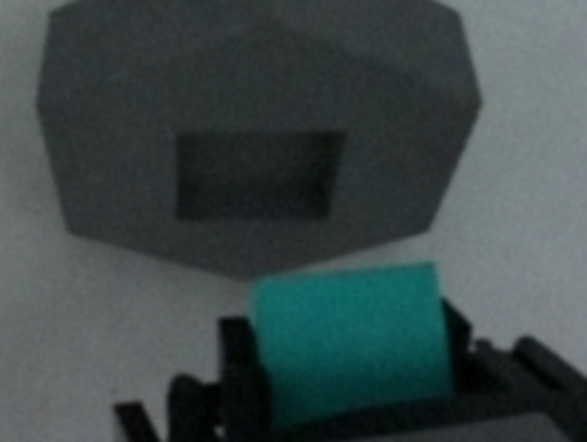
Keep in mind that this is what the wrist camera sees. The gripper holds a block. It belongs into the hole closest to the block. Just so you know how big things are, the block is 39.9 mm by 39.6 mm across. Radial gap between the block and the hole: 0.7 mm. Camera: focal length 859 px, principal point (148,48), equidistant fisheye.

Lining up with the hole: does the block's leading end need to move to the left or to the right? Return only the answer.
Left
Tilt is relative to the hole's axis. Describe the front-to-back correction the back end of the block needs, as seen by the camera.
Leaning toward the camera
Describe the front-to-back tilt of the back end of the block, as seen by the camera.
Leaning away from the camera
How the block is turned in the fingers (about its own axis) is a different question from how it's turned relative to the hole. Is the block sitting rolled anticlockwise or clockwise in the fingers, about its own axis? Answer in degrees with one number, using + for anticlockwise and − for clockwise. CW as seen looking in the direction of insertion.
+5
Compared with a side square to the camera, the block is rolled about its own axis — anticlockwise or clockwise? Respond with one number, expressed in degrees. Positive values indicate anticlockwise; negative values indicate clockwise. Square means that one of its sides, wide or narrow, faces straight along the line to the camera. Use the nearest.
-8
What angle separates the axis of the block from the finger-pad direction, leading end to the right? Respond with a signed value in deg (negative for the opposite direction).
0
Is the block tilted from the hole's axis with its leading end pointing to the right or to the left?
Left
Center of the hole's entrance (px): (256,179)
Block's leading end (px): (335,290)
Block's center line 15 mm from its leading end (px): (341,352)
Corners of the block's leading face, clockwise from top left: (253,278), (436,260), (401,298), (248,313)
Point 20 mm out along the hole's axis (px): (258,249)
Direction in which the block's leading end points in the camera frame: [-0.04, -0.88, 0.48]
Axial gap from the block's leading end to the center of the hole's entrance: 3.1 cm
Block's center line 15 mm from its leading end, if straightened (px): (339,349)
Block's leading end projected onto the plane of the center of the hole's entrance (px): (325,180)
